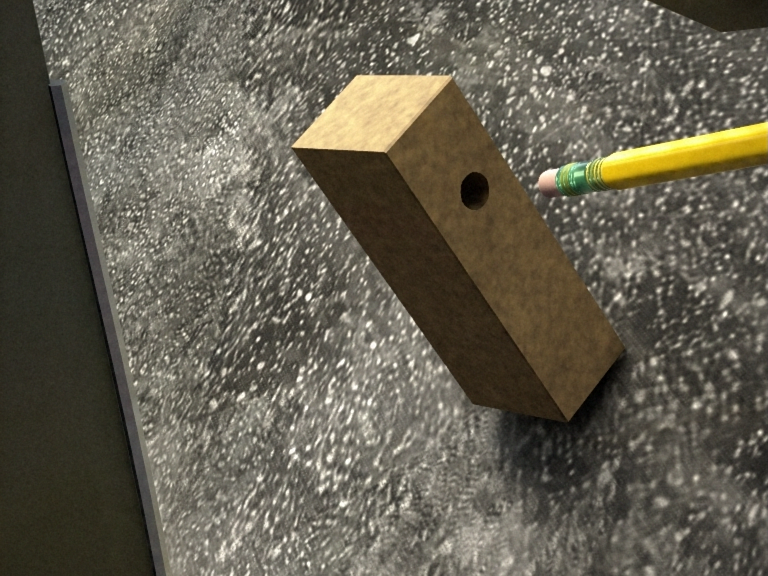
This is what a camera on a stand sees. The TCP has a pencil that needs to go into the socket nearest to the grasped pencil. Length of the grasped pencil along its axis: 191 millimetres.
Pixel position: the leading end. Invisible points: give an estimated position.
(547, 184)
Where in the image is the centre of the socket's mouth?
(474, 191)
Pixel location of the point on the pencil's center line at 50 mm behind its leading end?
(694, 156)
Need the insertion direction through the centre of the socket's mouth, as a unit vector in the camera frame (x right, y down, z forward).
[-0.63, -0.08, 0.78]
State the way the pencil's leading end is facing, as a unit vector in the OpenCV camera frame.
[-0.53, 0.07, 0.85]
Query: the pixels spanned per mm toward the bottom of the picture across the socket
4.2
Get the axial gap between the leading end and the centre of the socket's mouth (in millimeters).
26 mm
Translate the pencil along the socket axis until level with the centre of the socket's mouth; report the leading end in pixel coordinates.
(470, 179)
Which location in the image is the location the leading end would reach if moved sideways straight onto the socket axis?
(552, 196)
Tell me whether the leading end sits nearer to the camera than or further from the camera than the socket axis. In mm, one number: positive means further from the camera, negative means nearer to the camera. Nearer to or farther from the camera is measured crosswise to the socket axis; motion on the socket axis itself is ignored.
-2
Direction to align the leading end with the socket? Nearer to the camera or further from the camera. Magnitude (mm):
further, 2 mm
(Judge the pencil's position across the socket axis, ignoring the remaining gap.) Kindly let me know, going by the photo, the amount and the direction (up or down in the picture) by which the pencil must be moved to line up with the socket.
Down, 3 mm
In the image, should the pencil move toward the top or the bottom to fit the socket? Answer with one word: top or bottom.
bottom
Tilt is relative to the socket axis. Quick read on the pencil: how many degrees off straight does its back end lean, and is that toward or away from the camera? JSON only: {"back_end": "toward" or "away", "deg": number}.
{"back_end": "toward", "deg": 7.3}
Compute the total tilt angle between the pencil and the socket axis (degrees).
11.2°
